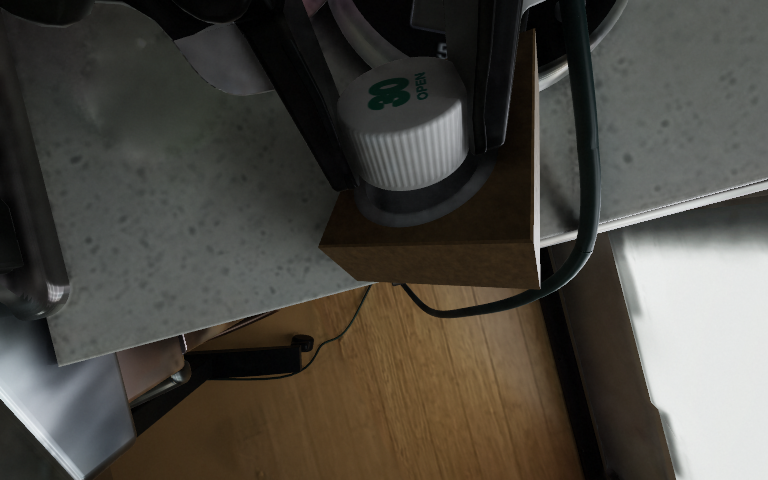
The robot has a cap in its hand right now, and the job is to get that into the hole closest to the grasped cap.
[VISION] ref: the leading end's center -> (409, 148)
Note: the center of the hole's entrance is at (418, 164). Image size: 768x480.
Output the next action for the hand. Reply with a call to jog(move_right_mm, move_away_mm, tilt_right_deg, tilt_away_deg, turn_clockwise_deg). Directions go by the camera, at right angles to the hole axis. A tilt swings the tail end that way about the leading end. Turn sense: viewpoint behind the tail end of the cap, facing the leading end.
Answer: jog(0.2, -2.0, -12, 4, 0)
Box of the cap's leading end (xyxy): [354, 113, 469, 191]
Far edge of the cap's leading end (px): (395, 118)
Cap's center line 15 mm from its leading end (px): (399, 94)
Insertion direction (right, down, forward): [0.44, 0.53, 0.73]
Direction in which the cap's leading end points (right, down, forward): [0.22, 0.55, 0.80]
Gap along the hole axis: 5 mm
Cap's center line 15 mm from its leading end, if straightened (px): (384, 98)
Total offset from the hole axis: 2 mm
